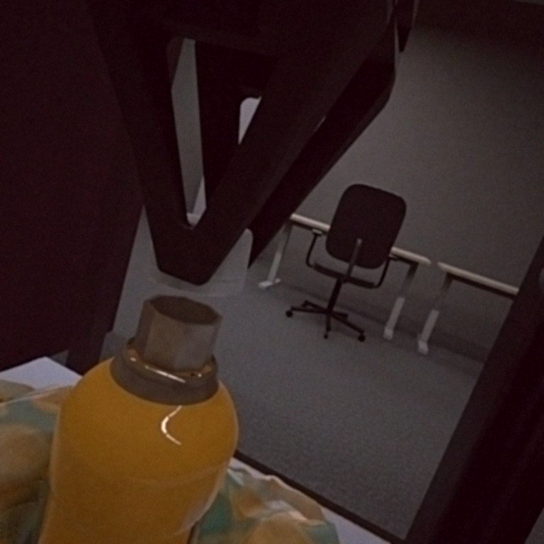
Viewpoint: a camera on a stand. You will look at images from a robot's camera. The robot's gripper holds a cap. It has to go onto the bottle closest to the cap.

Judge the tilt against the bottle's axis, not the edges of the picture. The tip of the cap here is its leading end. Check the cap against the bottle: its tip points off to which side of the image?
Right
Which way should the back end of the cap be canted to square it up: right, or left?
It should be canted right.
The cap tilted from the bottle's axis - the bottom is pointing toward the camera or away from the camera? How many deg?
1° toward
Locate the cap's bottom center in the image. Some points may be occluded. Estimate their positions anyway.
(195, 279)
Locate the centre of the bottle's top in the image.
(185, 309)
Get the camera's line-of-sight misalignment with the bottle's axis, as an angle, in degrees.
70
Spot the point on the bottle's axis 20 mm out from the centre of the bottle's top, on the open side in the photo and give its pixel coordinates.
(201, 251)
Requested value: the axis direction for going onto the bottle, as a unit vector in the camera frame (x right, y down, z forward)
[-0.30, 0.93, 0.19]
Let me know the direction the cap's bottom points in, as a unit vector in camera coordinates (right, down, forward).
[-0.23, 0.95, 0.20]
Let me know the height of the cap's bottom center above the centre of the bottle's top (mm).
10.5
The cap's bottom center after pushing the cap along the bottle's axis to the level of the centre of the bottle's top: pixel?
(186, 309)
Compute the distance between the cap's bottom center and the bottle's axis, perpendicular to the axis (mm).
0.6
